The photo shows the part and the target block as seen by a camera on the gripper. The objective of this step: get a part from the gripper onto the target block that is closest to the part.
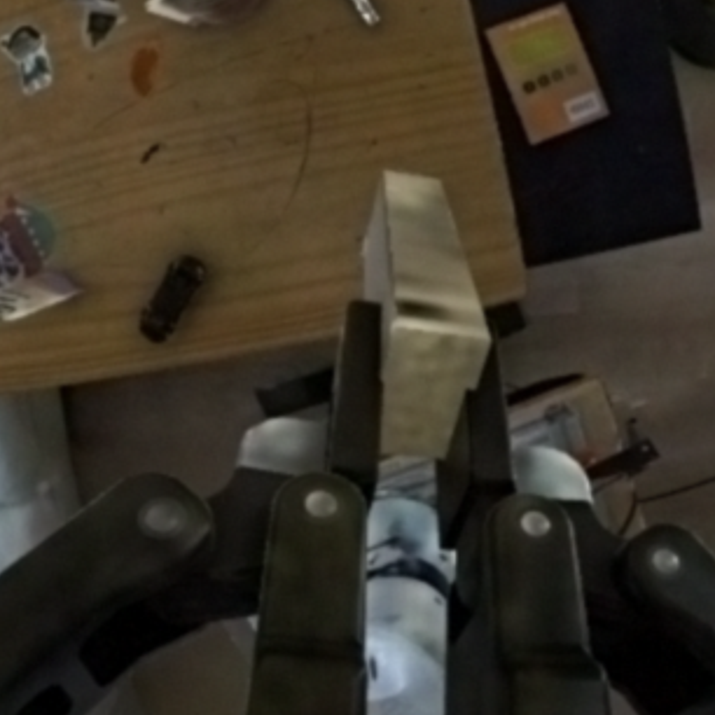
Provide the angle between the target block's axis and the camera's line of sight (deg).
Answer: 3°
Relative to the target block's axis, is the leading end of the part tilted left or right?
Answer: Left
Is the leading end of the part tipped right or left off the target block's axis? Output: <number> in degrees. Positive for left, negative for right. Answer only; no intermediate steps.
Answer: 2
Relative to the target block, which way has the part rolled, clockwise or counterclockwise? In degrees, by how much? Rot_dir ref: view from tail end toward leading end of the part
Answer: Counterclockwise, 5°
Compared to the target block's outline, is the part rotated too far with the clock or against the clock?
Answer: against
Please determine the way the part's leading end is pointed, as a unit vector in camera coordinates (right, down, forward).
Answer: [-0.05, -0.40, 0.91]
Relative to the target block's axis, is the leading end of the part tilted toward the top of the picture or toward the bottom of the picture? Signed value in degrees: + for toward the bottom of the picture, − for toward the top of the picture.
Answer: -19
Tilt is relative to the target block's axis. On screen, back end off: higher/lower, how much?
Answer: Lower, 19°
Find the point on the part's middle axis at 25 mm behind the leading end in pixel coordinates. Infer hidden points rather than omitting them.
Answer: (407, 262)
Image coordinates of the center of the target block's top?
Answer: (400, 218)
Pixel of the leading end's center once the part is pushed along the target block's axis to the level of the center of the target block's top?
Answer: (400, 218)
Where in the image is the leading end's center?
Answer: (401, 219)
